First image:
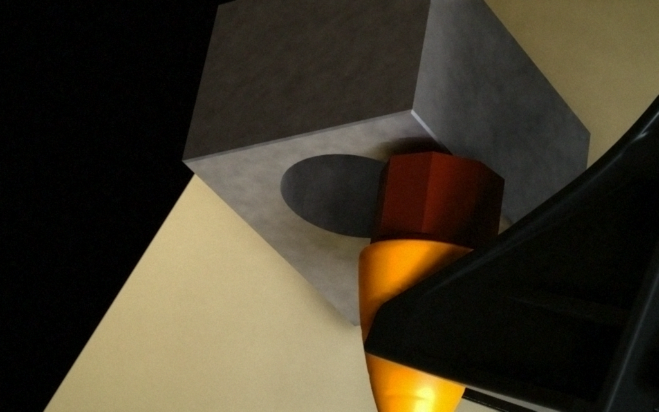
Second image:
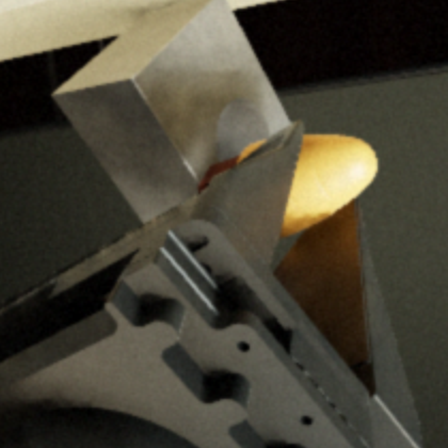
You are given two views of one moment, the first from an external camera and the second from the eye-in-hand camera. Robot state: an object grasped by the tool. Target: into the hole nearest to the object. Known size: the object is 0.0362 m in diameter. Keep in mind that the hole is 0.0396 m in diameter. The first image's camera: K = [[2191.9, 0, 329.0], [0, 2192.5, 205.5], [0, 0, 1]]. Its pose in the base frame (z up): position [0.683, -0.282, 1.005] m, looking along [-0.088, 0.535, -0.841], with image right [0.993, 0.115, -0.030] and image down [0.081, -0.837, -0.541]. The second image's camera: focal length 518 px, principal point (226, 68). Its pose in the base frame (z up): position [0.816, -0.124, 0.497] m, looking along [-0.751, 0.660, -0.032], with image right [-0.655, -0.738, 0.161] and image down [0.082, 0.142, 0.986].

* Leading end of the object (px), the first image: (442, 173)
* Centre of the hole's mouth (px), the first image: (354, 197)
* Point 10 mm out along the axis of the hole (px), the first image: (348, 229)
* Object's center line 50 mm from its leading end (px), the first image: (419, 364)
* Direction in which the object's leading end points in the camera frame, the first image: [0.13, -0.94, 0.31]
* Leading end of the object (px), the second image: (225, 202)
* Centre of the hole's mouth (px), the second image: (244, 141)
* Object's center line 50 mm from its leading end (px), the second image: (324, 170)
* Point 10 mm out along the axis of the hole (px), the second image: (262, 140)
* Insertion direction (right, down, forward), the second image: [-0.77, 0.15, 0.63]
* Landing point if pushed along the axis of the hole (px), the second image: (219, 202)
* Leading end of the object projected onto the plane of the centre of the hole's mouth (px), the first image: (444, 163)
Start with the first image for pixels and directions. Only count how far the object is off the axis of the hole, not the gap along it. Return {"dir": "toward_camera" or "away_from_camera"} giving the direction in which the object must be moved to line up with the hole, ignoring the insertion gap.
{"dir": "away_from_camera"}
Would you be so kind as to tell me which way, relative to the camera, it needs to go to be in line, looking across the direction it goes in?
Away from the camera
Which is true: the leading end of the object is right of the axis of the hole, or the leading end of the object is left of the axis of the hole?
Right
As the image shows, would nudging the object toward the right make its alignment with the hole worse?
Yes
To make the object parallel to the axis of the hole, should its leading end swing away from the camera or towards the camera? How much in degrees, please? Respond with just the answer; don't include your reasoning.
Away, 13.7 degrees
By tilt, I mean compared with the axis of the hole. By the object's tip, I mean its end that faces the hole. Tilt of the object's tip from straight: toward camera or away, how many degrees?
Toward, 13.7°
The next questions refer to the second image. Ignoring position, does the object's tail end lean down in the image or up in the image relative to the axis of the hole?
Up
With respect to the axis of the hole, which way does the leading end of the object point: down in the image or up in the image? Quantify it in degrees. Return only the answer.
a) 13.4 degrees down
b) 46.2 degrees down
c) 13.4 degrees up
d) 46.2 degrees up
a
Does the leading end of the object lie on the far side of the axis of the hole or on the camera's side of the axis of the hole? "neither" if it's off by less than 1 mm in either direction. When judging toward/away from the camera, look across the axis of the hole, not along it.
Camera's side
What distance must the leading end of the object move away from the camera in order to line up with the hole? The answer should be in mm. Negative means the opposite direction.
18.6
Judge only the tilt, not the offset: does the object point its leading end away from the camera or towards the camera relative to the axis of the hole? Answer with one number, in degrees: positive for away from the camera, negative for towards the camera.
3.9
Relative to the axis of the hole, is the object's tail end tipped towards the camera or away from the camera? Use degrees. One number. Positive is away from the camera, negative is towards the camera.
-3.9
